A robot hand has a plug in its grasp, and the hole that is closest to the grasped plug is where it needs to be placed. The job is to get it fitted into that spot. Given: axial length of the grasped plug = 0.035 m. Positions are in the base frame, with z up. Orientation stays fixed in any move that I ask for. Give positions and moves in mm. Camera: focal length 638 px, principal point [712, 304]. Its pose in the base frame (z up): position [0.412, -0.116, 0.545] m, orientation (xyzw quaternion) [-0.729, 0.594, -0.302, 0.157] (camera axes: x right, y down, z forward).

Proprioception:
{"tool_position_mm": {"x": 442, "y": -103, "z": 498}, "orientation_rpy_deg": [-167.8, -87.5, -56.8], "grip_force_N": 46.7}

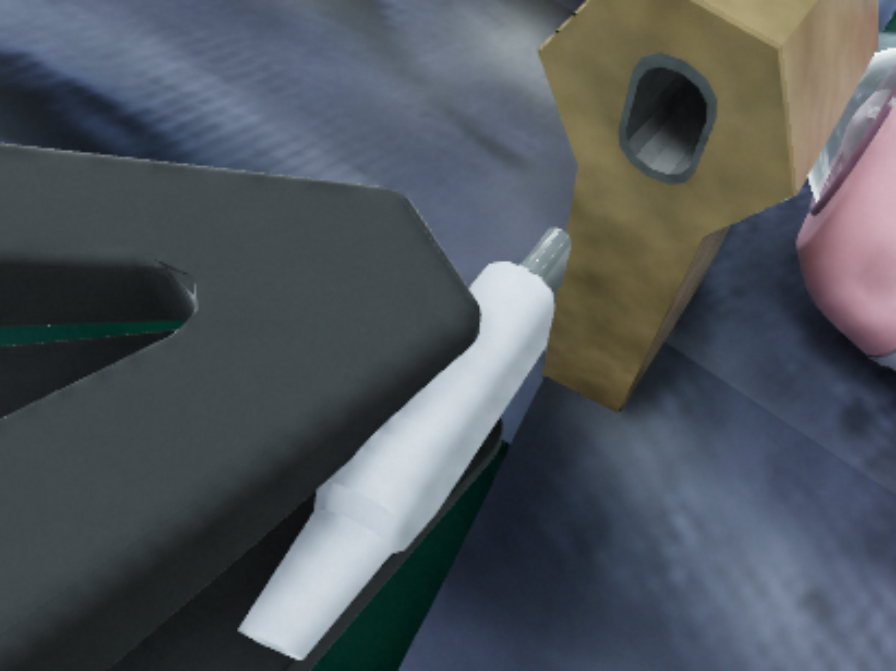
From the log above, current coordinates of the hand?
{"x": 442, "y": -103, "z": 498}

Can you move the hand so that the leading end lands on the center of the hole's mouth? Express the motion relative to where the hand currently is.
{"x": 28, "y": -6, "z": -3}
